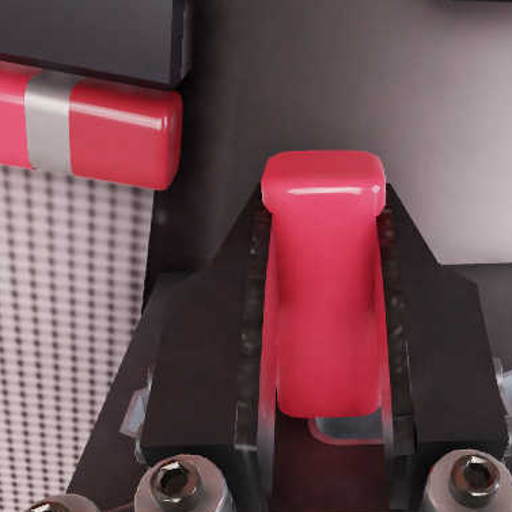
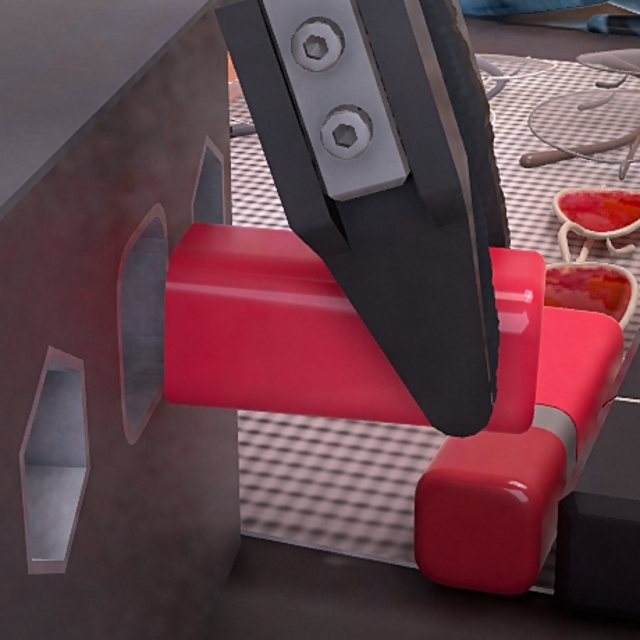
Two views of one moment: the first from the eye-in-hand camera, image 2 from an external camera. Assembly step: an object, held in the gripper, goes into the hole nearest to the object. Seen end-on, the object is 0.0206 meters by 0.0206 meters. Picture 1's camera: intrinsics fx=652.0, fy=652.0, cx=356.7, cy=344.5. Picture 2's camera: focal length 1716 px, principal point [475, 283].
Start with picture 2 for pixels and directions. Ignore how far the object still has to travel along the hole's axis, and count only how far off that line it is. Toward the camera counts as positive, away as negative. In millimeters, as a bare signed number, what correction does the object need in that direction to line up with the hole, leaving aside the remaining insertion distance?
8.6
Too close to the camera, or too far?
Too far.
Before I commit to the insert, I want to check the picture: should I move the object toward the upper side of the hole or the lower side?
Move it toward the lower side in the picture.
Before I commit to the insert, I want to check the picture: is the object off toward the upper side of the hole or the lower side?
It's off toward the upper side in the picture.
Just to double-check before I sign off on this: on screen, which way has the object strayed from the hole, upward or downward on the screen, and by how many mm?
Upward, 1.5 mm
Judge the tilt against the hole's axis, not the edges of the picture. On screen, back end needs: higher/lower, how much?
Higher, 2°
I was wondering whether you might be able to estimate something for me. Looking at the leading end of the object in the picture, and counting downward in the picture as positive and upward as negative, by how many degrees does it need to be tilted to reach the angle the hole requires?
+2°
